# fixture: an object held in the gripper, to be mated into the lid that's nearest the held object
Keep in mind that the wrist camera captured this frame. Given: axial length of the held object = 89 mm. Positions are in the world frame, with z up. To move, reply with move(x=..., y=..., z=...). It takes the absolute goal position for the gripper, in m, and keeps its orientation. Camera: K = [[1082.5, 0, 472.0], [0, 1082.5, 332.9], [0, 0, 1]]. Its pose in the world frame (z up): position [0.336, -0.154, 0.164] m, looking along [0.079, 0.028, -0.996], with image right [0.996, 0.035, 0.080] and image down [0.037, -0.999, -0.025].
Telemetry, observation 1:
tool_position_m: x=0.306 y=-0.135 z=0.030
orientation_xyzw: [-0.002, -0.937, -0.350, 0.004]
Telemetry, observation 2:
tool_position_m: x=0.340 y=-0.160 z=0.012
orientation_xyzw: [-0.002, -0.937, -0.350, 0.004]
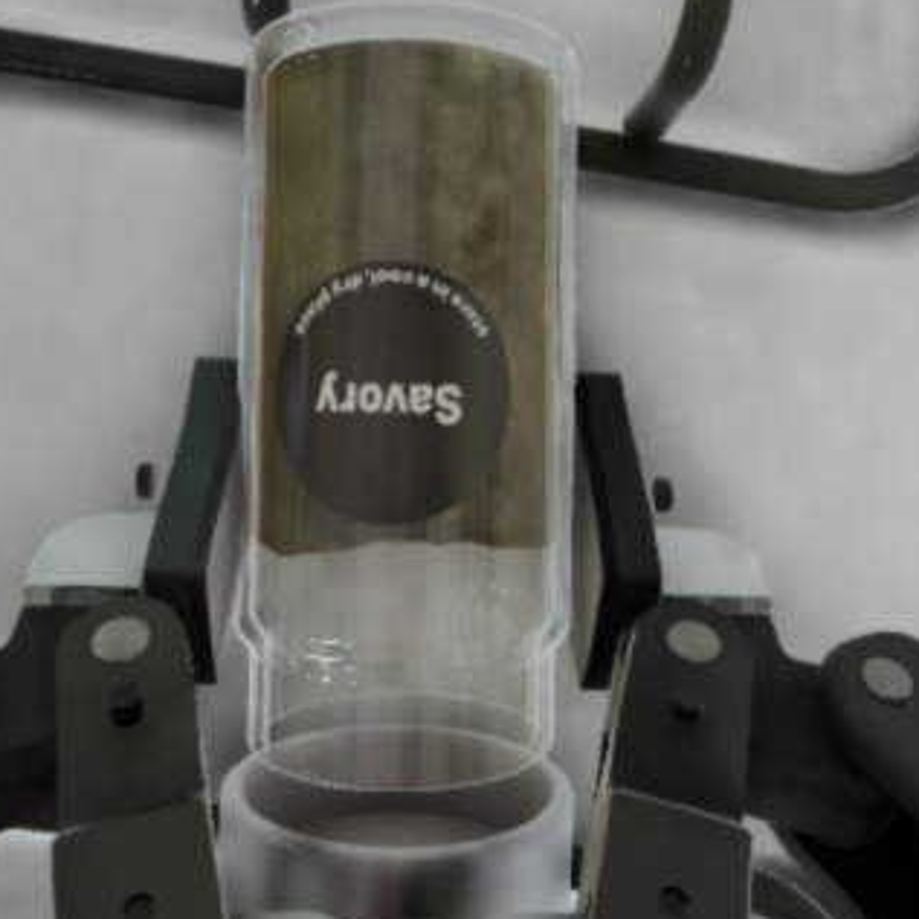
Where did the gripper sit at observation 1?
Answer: x=0.306 y=-0.135 z=0.030

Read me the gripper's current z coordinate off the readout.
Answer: 0.012 m

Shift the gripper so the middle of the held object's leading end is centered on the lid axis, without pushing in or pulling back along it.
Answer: move(x=0.340, y=-0.160, z=0.012)

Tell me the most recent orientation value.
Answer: [-0.002, -0.937, -0.350, 0.004]
